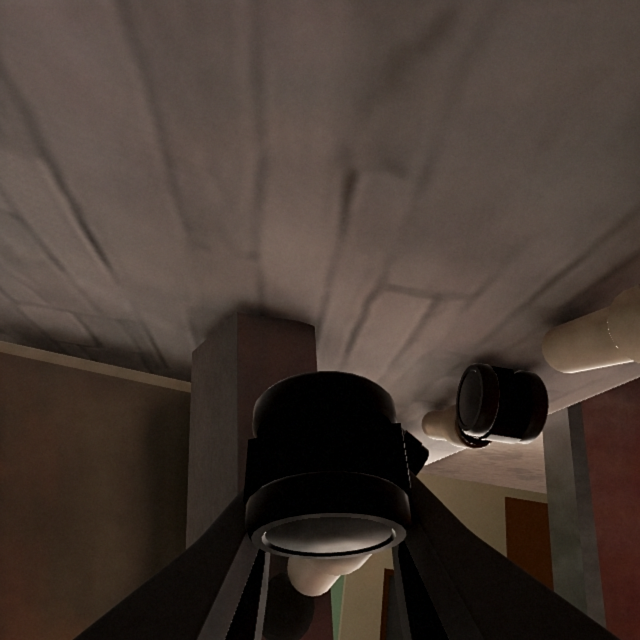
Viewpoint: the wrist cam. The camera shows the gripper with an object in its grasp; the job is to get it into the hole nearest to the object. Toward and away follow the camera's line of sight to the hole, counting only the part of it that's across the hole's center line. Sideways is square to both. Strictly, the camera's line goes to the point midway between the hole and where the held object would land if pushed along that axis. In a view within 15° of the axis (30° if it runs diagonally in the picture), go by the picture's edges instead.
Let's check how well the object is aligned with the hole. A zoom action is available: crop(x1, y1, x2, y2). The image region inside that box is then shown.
crop(170, 250, 560, 640)
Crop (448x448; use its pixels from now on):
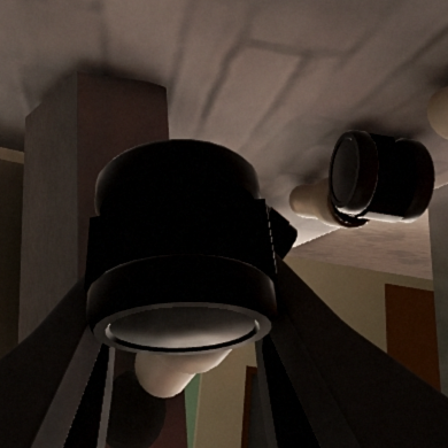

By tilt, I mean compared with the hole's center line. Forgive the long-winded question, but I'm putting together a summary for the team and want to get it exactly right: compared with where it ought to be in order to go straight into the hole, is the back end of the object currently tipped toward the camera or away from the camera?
Toward

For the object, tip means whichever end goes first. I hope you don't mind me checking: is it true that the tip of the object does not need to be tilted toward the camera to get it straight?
No

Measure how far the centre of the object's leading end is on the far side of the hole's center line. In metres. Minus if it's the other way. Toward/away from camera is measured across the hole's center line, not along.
0.003

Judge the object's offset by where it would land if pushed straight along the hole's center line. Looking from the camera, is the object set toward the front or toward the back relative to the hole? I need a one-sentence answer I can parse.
It is set toward the back.
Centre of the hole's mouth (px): [134, 411]
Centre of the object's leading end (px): [162, 365]
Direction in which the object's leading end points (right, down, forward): [-0.17, 0.64, 0.75]
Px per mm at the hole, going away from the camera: 3.3
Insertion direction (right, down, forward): [-0.51, 0.32, 0.80]
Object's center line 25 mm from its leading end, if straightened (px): [215, 376]
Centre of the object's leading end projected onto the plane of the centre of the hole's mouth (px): [155, 364]
